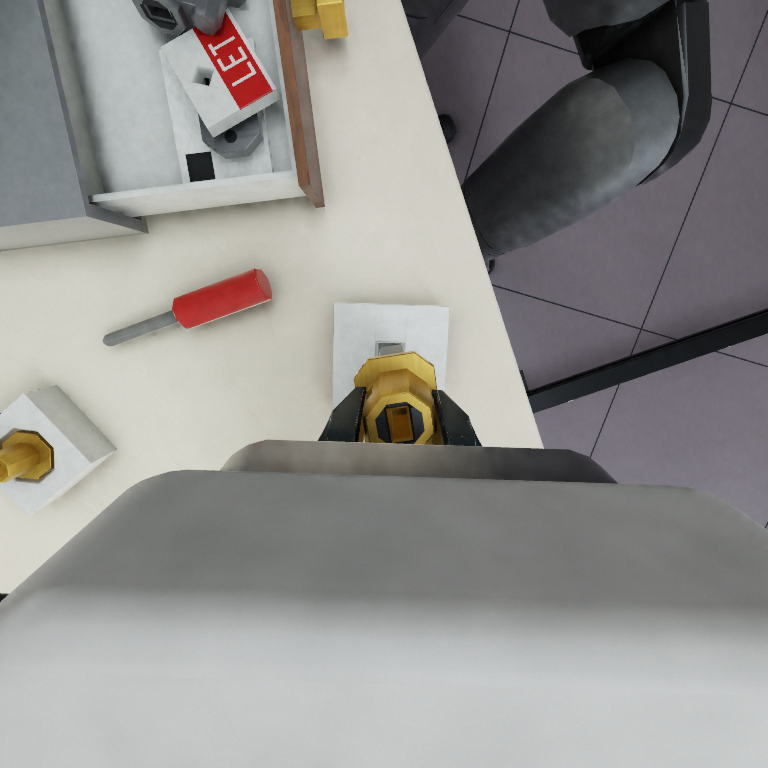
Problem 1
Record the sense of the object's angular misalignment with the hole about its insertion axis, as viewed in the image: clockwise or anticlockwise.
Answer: anticlockwise
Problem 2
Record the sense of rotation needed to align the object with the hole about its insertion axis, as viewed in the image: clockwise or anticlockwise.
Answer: clockwise
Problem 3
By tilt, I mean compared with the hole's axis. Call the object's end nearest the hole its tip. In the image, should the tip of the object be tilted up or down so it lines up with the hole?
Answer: down
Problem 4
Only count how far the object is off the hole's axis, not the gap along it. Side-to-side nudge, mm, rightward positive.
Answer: -2.7 mm
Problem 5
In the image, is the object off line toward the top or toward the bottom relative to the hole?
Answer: Toward the top
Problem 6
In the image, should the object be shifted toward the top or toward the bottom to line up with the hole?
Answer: Toward the bottom
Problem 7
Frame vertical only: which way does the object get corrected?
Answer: Toward the bottom
